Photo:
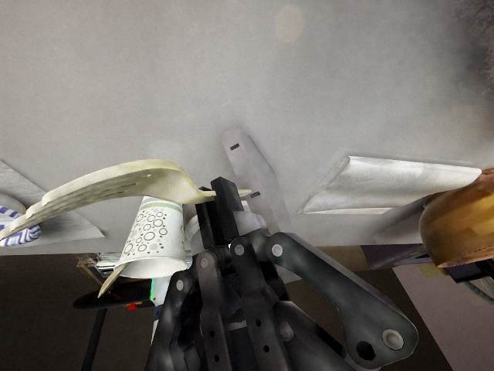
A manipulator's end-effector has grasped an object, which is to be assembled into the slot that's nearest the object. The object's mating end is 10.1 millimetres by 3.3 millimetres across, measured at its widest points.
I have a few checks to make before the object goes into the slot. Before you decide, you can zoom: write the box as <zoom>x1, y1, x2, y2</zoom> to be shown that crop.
<zoom>180, 130, 280, 230</zoom>
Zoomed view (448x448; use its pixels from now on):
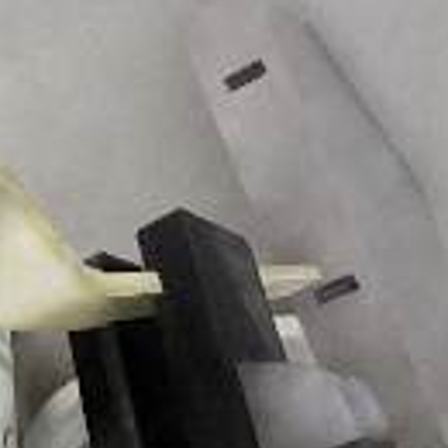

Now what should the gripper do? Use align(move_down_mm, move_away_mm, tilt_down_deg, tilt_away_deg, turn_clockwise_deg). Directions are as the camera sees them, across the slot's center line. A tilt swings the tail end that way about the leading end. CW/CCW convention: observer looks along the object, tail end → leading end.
align(3.0, -3.9, 1, 1, 3)

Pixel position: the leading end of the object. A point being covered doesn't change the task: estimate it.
(300, 280)

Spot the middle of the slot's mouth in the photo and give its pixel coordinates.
(335, 289)

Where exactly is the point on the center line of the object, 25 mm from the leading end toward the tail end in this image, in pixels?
(259, 284)

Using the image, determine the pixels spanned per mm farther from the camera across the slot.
4.2

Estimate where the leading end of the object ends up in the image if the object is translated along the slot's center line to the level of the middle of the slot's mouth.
(317, 278)

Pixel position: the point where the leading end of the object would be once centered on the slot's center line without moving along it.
(319, 292)
